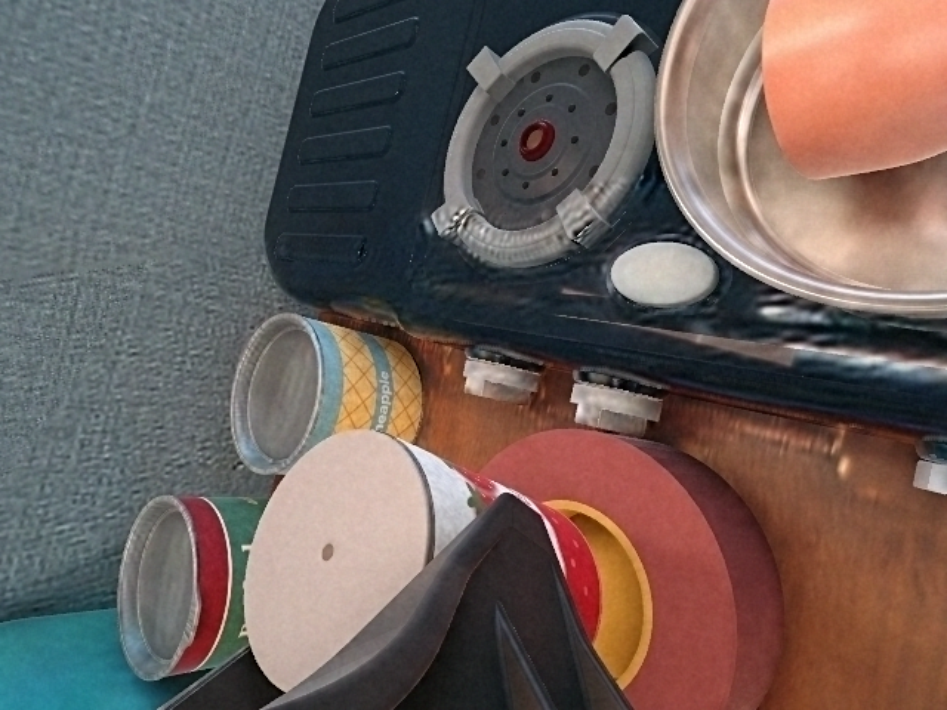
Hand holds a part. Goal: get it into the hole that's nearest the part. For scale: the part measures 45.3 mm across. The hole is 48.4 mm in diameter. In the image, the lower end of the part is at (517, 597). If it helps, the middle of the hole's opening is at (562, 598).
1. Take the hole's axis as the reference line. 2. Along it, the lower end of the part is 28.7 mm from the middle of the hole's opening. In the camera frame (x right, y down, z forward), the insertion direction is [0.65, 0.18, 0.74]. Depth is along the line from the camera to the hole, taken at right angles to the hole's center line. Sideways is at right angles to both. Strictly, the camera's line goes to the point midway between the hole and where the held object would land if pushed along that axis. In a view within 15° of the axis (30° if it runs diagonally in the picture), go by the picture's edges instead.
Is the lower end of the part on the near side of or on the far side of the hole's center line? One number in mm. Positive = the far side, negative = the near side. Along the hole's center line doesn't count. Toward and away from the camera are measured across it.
-6.6

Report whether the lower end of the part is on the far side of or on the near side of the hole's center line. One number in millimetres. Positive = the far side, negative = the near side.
-6.6

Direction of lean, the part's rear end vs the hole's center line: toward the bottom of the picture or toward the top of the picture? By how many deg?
Up, 12°

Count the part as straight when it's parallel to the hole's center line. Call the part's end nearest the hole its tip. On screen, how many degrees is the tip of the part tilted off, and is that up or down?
12°, down

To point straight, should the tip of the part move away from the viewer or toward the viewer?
toward

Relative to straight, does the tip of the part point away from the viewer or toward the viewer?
away
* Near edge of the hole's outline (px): (639, 584)
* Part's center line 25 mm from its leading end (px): (454, 582)
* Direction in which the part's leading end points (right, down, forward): [0.58, 0.40, 0.71]
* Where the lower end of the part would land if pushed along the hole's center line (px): (580, 586)
